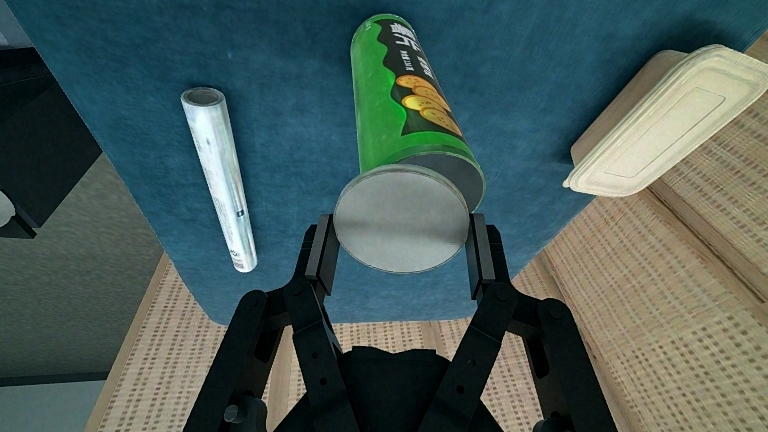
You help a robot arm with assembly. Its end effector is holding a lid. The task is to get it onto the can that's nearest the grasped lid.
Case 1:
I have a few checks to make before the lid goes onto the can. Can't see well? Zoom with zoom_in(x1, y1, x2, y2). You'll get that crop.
zoom_in(290, 80, 570, 360)
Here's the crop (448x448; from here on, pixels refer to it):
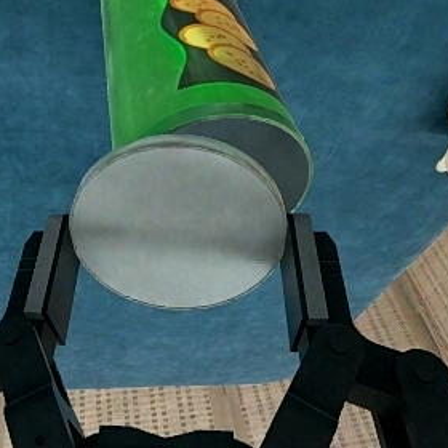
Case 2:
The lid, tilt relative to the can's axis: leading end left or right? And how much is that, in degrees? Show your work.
Leading end at (177, 226)
10 mm back along its center line: (175, 246)
If it were straight, that would be at (181, 250)
The difference has a component of 4.6 px left
At about 3.15 px/mm, that's 4.6 / 3.15 = 1.5 mm
Its rear end leans asin(1.5 / 10) = 9° that way, so its leading end points right
So: right, 9°
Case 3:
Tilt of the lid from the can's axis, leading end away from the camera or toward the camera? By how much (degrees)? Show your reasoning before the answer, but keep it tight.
Leading end at (177, 226)
10 mm back along its center line: (175, 246)
If it were straight, that would be at (181, 250)
The difference has a component of 4.0 px toward the camera
At about 1.86 px/mm, that's 4.0 / 1.86 = 2.2 mm
Its rear end leans asin(2.2 / 10) = 13° that way, so its leading end points away from the camera
So: away, 13°
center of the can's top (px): (214, 195)
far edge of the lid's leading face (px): (192, 296)
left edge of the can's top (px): (117, 216)
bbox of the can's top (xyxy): [114, 113, 313, 254]
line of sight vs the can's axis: 49°
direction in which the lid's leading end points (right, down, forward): [0.08, -0.63, 0.77]
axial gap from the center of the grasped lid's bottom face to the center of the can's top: 9.3 mm
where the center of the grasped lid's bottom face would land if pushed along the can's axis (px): (173, 205)
